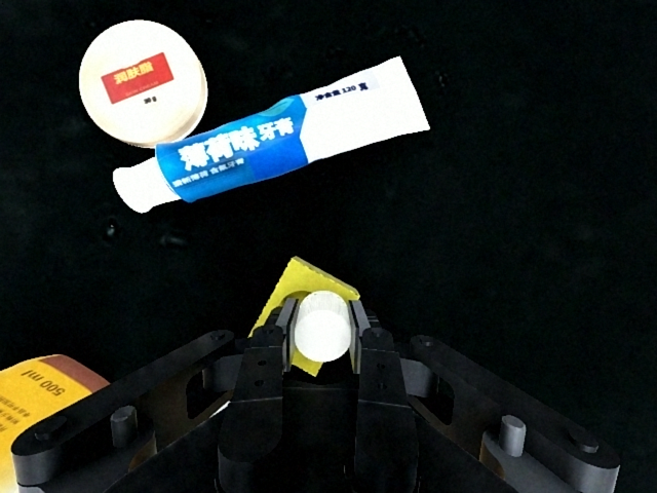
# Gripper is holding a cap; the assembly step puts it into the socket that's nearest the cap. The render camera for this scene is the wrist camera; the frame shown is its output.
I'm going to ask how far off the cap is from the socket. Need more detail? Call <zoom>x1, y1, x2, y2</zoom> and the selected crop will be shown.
<zoom>230, 210, 380, 360</zoom>
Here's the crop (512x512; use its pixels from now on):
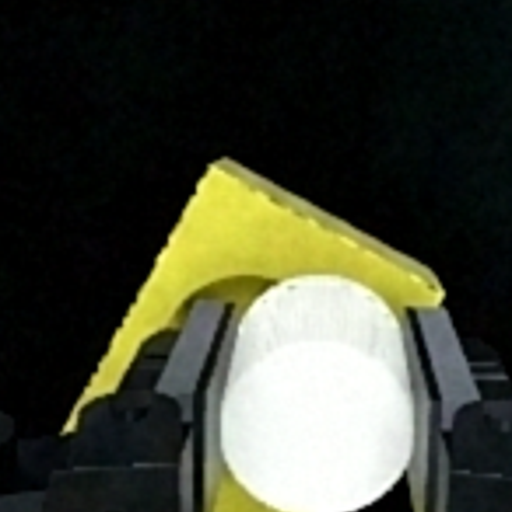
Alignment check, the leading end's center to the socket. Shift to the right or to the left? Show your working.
Leading end at (319, 353), socket at (245, 361)
Gap along the axis ≈ 5.5 mm
Pushed straight in, it lands at (320, 344)
Its miss has a component of 69.1 px to the right
Scale that way ≈ 5.62 px/mm
Offset = 69.1 / 5.62 = 12.3 mm
Answer: Left
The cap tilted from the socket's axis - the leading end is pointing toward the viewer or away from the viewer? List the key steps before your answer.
Leading end at (319, 353)
20 mm back along its center line: (318, 415)
If it were straight, that would be at (317, 388)
The difference has a component of 27.5 px away from the viewer
At about 6.58 px/mm, that's 27.5 / 6.58 = 4.2 mm
Its tail end leans asin(4.2 / 20) = 12° that way, so its leading end points toward the viewer
Answer: Toward
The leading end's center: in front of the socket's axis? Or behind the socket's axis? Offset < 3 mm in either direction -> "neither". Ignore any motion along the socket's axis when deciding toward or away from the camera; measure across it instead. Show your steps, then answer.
Leading end at (319, 353), socket at (245, 361)
Gap along the axis ≈ 5.5 mm
Pushed straight in, it lands at (320, 344)
Its miss has a component of 31.8 px toward the viewer
Scale that way ≈ 5.57 px/mm
Offset = 31.8 / 5.57 = 5.7 mm
Answer: In front
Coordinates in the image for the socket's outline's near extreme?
(264, 276)
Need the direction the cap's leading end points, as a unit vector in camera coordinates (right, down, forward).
[-0.01, -0.23, 0.97]
